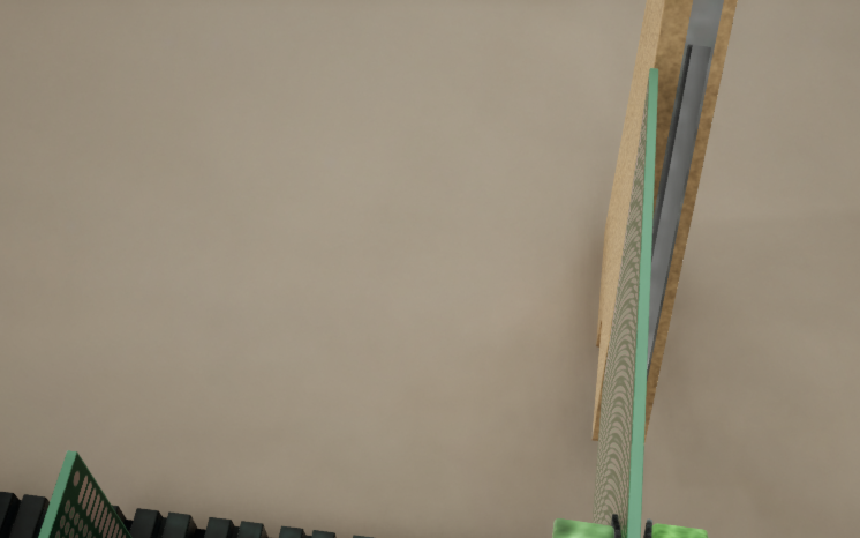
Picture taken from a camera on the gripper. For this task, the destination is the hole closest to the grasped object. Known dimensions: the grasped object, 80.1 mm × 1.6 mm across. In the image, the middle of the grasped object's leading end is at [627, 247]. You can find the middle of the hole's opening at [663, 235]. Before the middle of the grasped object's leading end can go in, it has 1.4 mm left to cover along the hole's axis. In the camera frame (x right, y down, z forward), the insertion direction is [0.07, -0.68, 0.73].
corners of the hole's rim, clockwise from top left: [687, 44], [711, 47], [643, 386], [625, 384]
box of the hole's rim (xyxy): [625, 44, 711, 386]
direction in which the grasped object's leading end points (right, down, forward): [0.07, -0.69, 0.72]
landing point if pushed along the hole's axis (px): [627, 242]
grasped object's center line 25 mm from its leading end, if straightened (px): [621, 330]

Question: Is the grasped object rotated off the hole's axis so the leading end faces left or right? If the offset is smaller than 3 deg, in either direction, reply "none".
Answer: none

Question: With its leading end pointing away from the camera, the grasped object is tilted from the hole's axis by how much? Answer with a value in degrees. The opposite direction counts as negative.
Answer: -1

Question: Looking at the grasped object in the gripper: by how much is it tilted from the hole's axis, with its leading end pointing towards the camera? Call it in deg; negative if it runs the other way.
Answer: 1

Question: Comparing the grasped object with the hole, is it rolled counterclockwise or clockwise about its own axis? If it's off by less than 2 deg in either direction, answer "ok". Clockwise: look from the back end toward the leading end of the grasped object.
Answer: ok

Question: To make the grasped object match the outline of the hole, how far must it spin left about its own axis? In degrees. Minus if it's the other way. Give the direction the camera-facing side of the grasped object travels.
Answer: -1

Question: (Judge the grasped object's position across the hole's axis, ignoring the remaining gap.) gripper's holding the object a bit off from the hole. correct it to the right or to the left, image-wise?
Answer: to the right

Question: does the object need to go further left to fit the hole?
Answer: no

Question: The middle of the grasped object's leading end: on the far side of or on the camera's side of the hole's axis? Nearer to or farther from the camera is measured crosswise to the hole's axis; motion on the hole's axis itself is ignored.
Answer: far side

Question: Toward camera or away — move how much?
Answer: 2 mm toward the camera.
